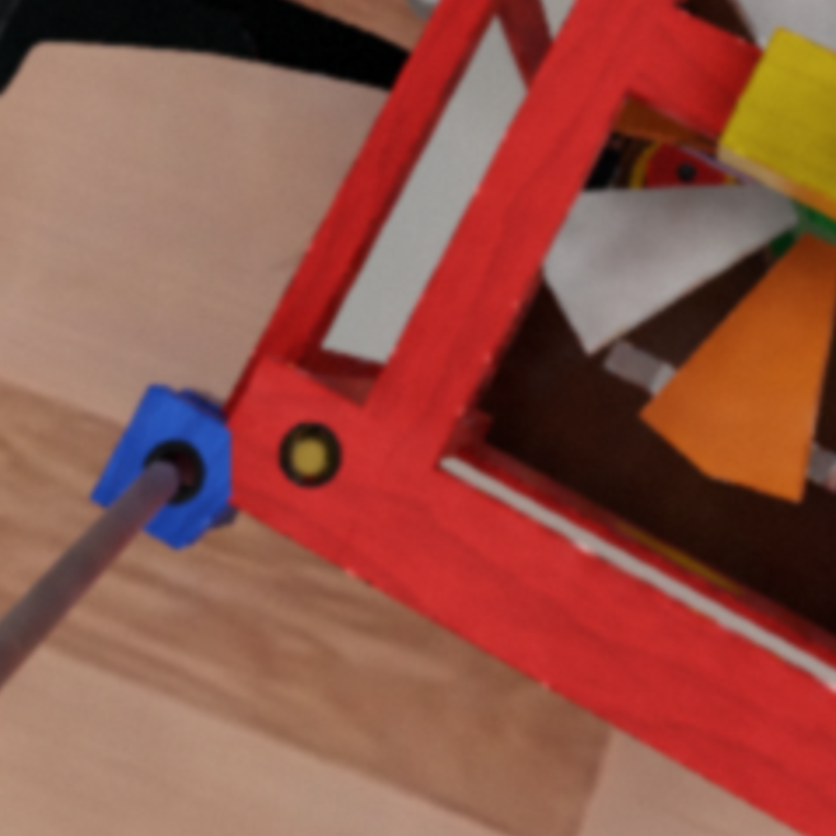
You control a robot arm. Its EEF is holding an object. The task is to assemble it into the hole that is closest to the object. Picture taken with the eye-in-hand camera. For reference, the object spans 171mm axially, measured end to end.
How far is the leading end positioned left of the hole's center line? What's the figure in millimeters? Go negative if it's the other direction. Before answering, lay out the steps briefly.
Leading end at (168, 471), hole at (174, 472)
Gap along the axis ≈ 3.6 mm
Pushed straight in, it lands at (175, 470)
Its miss has a component of 1.0 px right
Scale that way ≈ 7.9 px/mm
Offset = 1.0 / 7.9 = 0.1 mm
Final answer: -0.1
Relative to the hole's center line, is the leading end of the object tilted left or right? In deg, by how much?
right, 1 deg
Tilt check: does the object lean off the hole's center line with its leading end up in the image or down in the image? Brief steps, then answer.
Leading end at (168, 471)
50 mm back along its center line: (41, 609)
If it were straight, that would be at (51, 487)
The difference has a component of 123.4 px down in the image
At about 10.5 px/mm, that's 123.4 / 10.5 = 11.8 mm
Its back end leans asin(11.8 / 50) = 14° that way, so its leading end points up in the image
Final answer: up
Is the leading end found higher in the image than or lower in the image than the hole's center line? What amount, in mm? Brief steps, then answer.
Leading end at (168, 471), hole at (174, 472)
Gap along the axis ≈ 3.6 mm
Pushed straight in, it lands at (175, 470)
Its miss has a component of 1.4 px up in the image
Scale that way ≈ 8.31 px/mm
Offset = 1.4 / 8.31 = 0.2 mm
Final answer: higher, 0.2 mm
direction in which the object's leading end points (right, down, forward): [0.17, -0.03, 0.99]
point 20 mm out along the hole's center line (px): (134, 477)
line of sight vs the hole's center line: 13 deg
